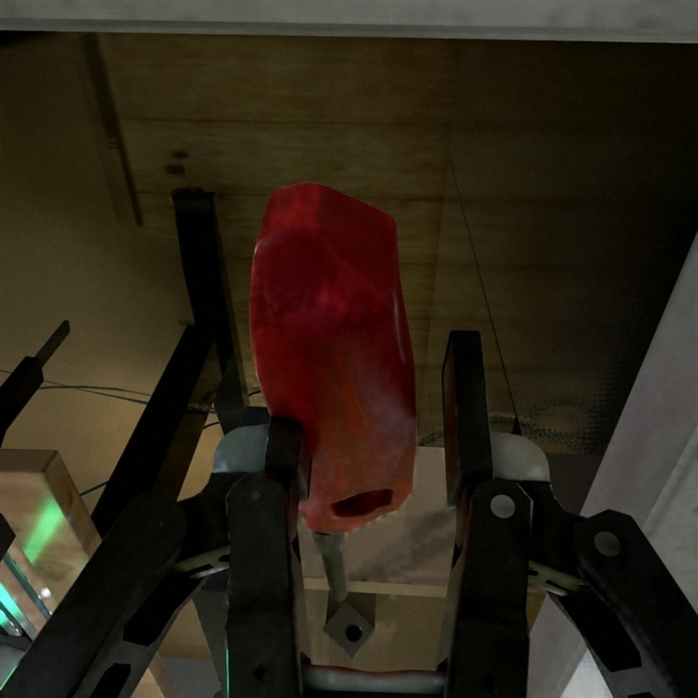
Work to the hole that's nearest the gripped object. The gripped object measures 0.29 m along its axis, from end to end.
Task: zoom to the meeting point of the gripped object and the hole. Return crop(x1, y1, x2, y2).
crop(280, 570, 390, 680)
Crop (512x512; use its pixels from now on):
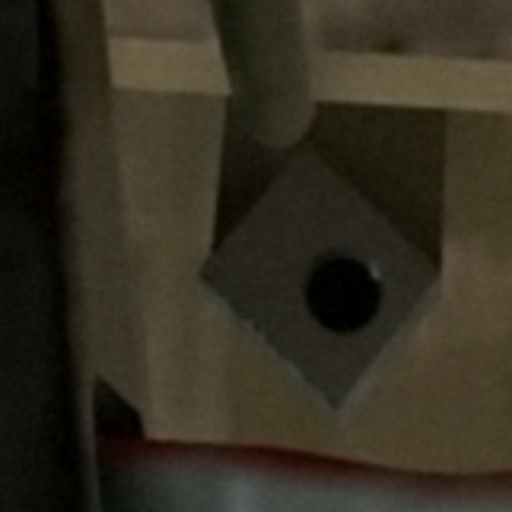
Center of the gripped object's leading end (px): (275, 105)
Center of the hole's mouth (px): (342, 288)
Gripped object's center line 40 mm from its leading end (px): (263, 30)
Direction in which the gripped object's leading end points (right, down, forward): [0.02, 0.58, 0.82]

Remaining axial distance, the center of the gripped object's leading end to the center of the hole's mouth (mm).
Can't tell exactly from nearly end-on: roughly 147 to 199 mm. A side view would help.
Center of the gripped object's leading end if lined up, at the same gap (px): (315, 99)
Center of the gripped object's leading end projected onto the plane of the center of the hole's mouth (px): (312, 293)
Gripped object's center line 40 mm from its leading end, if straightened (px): (259, 30)

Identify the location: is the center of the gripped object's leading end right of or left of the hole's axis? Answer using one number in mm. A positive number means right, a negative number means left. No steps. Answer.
-5

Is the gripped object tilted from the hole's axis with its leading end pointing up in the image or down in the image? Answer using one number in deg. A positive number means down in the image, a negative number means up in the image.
0

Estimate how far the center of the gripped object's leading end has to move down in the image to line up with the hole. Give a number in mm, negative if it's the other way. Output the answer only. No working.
-1
